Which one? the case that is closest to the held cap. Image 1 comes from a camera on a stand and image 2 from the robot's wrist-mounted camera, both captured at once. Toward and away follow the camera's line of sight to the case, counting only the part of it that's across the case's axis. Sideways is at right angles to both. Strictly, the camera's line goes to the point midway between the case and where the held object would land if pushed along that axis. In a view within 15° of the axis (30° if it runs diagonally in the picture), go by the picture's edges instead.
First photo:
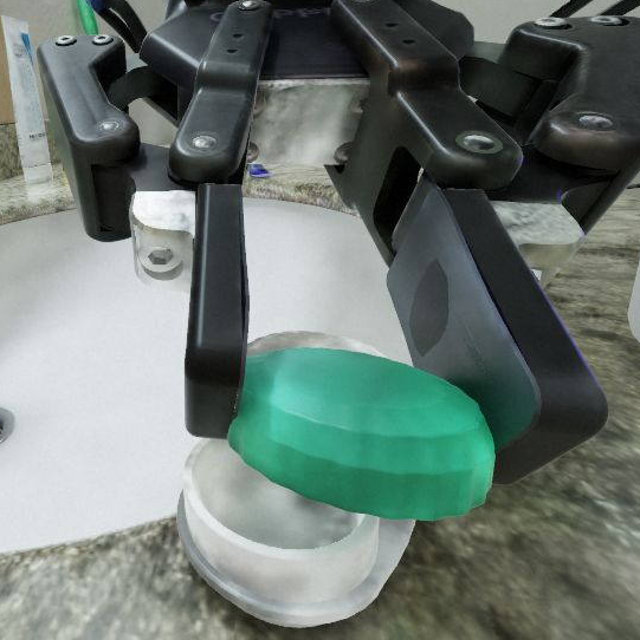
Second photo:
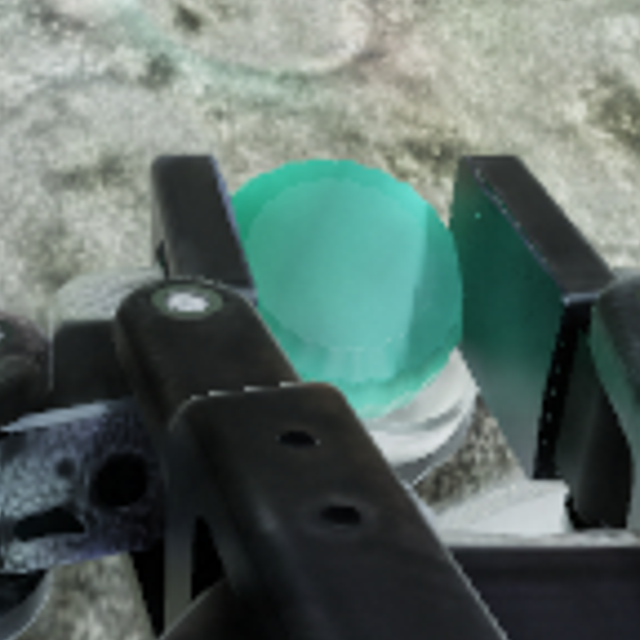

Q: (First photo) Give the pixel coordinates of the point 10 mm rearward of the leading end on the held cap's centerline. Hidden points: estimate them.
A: (346, 375)

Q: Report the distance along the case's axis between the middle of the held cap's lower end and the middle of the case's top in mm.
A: 6.9 mm

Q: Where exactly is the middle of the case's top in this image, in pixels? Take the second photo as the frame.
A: (377, 339)

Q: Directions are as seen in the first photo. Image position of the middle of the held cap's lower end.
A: (340, 443)

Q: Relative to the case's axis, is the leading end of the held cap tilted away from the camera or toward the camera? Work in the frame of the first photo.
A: Toward

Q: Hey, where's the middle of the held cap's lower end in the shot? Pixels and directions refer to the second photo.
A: (322, 299)

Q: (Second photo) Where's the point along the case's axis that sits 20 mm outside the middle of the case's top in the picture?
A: (429, 239)

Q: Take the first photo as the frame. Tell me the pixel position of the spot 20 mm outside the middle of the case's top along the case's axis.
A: (272, 358)

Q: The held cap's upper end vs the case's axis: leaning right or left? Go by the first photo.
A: Right

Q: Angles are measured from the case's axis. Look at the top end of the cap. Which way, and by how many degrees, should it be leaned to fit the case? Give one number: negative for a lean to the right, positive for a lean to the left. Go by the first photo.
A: +3°

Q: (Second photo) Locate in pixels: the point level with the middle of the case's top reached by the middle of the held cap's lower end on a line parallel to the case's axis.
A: (307, 332)

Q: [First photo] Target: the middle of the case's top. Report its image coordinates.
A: (274, 477)

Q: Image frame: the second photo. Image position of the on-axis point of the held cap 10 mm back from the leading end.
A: (339, 262)

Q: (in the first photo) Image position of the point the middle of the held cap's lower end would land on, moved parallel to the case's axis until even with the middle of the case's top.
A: (339, 483)

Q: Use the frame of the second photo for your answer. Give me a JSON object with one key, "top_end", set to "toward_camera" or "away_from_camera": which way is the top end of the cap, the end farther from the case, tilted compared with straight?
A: {"top_end": "toward_camera"}

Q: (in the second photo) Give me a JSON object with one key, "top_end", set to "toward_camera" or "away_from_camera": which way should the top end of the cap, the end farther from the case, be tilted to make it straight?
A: {"top_end": "away_from_camera"}
